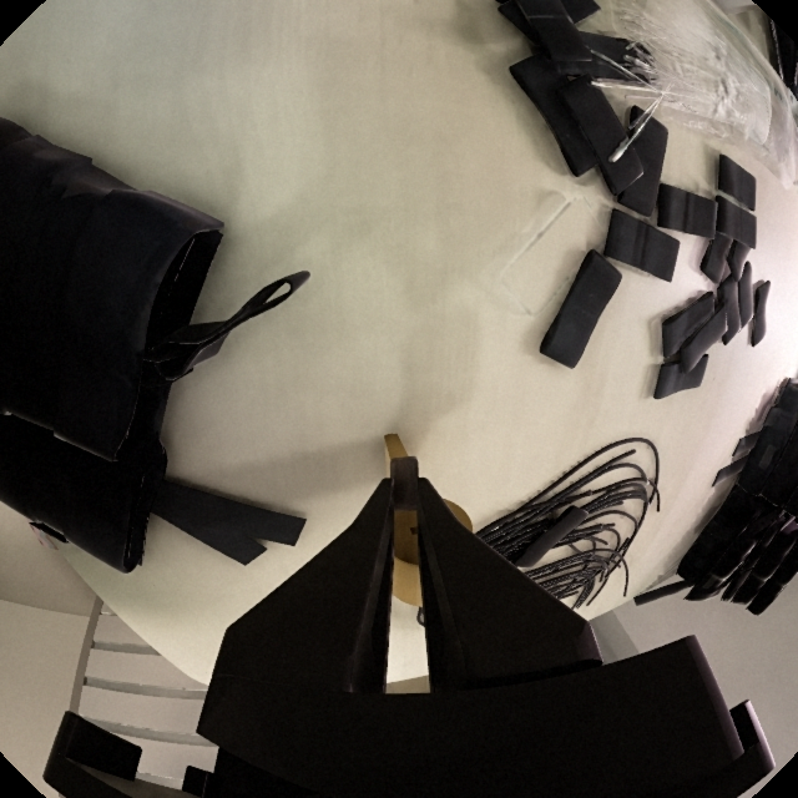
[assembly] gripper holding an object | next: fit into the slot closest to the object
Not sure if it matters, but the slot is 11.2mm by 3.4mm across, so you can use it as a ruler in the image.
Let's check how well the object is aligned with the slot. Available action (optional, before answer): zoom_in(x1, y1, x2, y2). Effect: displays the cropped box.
zoom_in(330, 450, 480, 600)
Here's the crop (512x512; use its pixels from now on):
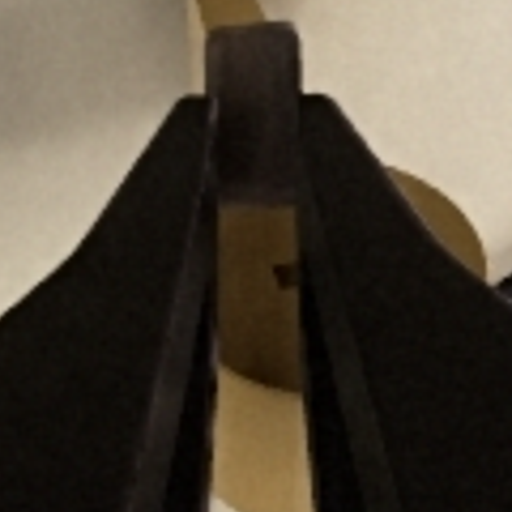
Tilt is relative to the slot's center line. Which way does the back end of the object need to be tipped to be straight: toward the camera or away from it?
The back end needs to be tipped toward the camera.
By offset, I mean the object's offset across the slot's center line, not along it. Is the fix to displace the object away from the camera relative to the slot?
Yes
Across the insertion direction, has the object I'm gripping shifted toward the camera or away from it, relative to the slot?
It has shifted toward the camera.
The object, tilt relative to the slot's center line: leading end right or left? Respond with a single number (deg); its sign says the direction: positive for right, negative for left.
1
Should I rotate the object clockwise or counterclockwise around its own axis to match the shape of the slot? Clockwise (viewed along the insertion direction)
Counterclockwise
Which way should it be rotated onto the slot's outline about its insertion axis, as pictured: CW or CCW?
CCW
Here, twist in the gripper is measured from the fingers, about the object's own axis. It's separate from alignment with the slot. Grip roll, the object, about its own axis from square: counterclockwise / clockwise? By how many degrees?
Counterclockwise, 1 degree
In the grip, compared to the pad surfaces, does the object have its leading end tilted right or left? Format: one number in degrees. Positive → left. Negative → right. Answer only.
-1
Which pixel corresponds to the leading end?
(256, 204)
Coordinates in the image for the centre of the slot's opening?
(328, 267)
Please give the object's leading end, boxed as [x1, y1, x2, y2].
[207, 197, 305, 210]
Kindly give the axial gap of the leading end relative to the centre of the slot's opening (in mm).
12.4 mm
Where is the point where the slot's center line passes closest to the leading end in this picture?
(331, 185)
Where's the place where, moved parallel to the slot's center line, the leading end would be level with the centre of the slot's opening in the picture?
(258, 285)
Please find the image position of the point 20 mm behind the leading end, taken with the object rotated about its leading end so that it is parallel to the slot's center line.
(251, 44)
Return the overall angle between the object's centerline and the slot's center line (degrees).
7 degrees
